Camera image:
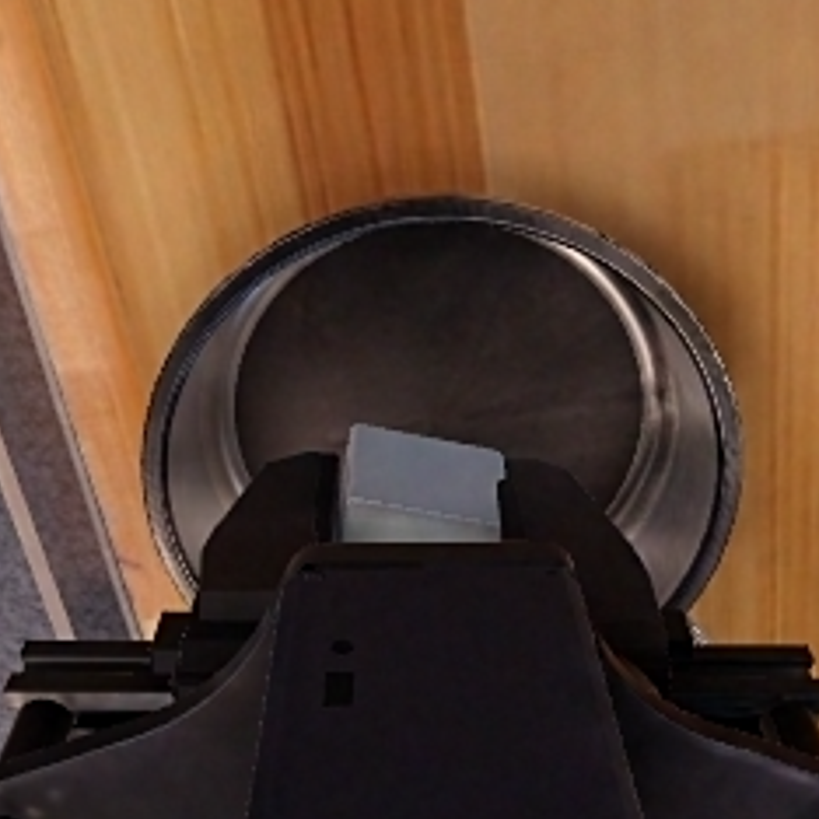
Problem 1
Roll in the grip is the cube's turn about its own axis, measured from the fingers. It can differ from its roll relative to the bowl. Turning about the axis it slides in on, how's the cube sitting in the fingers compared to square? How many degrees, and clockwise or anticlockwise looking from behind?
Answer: 10.7 degrees clockwise
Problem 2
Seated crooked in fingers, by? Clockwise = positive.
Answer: +10.7°
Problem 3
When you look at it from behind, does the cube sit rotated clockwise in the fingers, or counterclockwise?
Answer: clockwise
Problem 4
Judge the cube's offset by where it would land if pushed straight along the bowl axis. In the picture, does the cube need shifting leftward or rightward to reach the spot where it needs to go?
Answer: It needs shifting rightward.
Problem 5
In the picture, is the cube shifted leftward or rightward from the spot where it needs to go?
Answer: It's shifted leftward.
